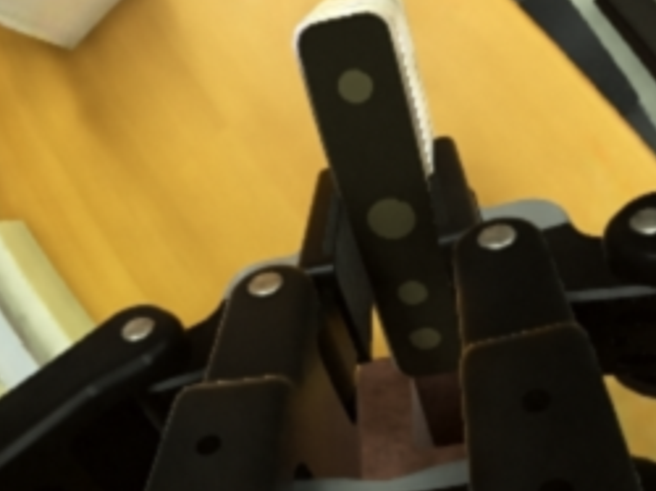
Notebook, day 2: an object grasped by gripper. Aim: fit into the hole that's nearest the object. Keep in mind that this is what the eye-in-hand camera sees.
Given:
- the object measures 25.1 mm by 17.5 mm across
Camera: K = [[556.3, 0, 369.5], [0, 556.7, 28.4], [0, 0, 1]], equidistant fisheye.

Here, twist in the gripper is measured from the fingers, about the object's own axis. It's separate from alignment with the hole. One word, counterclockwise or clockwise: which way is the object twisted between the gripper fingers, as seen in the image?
clockwise
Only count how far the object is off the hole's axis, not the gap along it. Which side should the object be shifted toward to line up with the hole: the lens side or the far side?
the lens side
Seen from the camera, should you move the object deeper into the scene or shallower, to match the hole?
Shallower
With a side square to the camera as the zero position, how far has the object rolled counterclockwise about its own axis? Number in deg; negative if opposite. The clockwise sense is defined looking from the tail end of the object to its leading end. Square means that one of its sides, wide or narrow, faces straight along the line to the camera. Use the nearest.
-10
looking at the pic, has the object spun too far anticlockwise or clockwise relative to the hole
clockwise
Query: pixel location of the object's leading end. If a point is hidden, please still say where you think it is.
[437, 339]
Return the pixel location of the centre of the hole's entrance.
[450, 403]
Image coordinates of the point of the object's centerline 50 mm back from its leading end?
[387, 154]
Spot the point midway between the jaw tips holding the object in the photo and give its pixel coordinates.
[395, 192]
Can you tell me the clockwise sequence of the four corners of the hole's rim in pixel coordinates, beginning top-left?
[410, 372], [481, 358], [496, 436], [413, 451]
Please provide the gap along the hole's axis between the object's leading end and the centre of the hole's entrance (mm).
14 mm
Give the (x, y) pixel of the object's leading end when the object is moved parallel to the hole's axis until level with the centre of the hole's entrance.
[447, 378]
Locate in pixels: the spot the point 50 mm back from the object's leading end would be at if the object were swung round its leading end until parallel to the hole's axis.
[389, 154]
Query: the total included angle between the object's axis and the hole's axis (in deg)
1 degree
